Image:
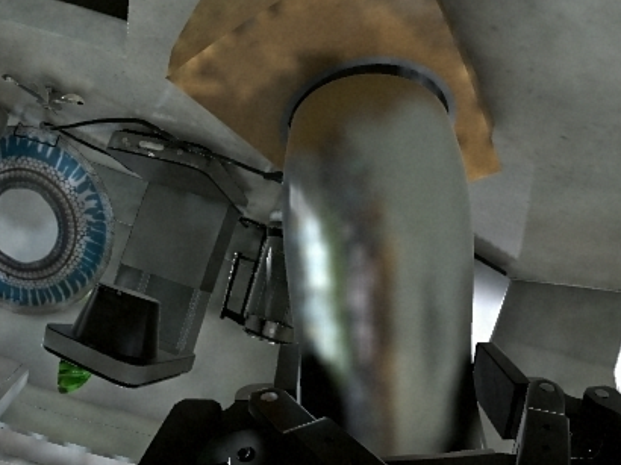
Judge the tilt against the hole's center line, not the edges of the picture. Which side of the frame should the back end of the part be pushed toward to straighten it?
Right
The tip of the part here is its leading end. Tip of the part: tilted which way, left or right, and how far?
7° to the right
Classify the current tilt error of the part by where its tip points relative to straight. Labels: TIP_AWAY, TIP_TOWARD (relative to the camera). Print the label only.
TIP_TOWARD
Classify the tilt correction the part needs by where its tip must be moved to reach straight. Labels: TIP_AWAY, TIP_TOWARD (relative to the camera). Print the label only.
TIP_AWAY
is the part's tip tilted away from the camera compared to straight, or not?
no
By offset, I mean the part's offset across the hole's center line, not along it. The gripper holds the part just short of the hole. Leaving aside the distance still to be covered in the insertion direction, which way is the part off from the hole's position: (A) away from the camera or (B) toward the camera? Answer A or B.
B
